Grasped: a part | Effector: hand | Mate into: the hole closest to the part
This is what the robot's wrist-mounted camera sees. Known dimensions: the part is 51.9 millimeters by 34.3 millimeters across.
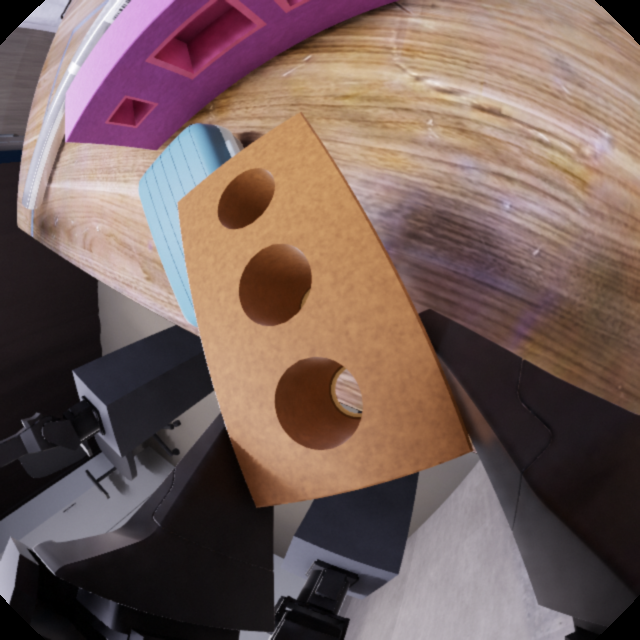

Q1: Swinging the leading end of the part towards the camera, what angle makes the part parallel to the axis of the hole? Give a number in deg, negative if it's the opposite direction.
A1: +25
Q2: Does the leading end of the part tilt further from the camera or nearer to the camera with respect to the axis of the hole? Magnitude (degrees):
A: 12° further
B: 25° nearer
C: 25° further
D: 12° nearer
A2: C
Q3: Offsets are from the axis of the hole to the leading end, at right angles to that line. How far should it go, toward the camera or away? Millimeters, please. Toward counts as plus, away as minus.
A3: -25.3 mm
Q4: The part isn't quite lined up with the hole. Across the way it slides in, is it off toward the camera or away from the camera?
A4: toward
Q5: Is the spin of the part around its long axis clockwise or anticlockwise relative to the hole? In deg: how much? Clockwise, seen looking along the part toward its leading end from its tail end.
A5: Clockwise, 9°
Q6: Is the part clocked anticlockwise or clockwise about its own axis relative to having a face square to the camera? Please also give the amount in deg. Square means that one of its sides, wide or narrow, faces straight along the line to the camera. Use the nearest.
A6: Anticlockwise, 19°
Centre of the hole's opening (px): [205, 38]
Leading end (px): [260, 181]
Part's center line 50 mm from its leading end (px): [306, 302]
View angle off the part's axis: 44°
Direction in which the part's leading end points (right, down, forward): [-0.35, -0.89, 0.28]
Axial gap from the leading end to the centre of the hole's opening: 118.0 mm
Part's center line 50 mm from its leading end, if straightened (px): [306, 310]
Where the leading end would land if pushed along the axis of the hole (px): [201, 7]
